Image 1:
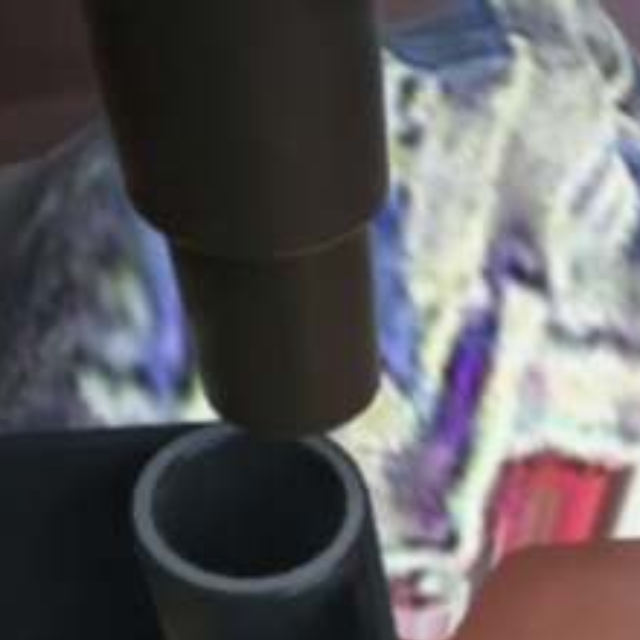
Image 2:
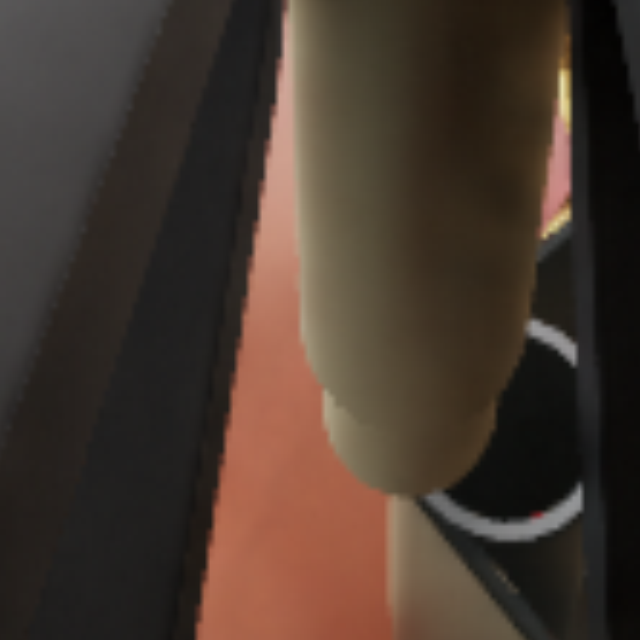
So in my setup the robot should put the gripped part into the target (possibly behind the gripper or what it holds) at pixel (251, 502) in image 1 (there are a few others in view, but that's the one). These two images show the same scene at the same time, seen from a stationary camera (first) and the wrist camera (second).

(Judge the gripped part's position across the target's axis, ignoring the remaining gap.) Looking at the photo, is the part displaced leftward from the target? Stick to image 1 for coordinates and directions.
No
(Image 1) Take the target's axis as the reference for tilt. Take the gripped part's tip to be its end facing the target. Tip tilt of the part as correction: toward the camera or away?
As correction, the tip should be tilted 5° away from the camera.
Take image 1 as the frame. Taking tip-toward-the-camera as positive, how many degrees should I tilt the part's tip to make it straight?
-5 degrees
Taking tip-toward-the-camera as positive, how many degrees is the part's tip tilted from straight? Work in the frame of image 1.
5 degrees
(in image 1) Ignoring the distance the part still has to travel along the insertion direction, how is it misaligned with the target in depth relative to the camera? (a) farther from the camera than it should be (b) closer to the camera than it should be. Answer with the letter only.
a
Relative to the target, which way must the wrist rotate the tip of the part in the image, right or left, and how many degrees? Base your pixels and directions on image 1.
Left, 4 degrees
